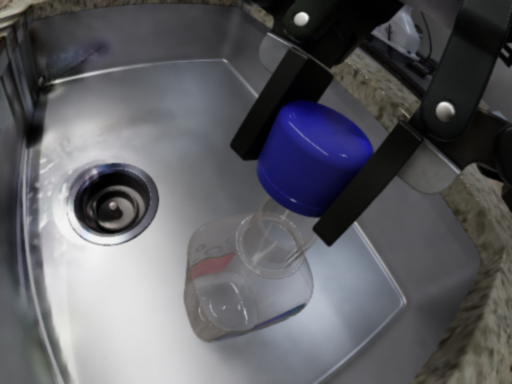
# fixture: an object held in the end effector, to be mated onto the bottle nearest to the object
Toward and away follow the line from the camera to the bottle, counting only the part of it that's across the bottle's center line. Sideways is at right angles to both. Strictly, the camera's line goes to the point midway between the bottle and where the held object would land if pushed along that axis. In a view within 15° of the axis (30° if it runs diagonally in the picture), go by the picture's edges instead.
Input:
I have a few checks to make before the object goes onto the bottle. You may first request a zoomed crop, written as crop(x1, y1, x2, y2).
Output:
crop(210, 100, 440, 330)
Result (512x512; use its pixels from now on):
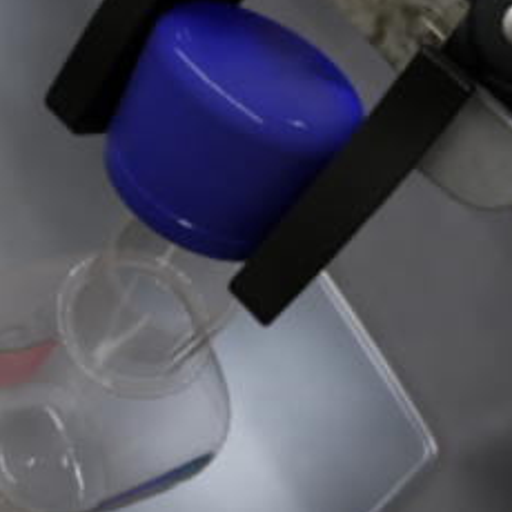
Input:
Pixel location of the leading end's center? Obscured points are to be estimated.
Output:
[202, 177]
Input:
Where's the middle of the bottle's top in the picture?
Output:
[177, 265]
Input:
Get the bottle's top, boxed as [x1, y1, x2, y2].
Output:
[104, 202, 245, 335]
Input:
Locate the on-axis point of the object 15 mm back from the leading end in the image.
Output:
[249, 99]
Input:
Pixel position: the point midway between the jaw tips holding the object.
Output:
[176, 196]
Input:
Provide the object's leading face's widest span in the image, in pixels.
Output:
211 px
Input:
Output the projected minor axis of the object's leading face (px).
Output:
128 px
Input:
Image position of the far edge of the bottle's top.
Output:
[208, 218]
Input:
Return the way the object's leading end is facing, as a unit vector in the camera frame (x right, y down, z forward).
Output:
[-0.30, 0.65, 0.69]
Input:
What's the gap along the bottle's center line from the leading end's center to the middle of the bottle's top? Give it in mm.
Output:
16 mm
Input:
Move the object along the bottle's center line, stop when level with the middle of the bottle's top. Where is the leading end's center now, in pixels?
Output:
[164, 236]
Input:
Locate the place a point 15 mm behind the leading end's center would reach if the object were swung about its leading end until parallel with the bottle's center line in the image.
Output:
[248, 105]
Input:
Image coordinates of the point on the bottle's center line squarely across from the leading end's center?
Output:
[220, 208]
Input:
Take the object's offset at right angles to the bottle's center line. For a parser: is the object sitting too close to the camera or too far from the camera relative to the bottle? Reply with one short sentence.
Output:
It is too far from the camera.
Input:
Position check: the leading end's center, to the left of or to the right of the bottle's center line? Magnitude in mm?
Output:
Left, 5 mm
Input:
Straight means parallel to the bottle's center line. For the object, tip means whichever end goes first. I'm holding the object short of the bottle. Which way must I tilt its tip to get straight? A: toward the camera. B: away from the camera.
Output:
B
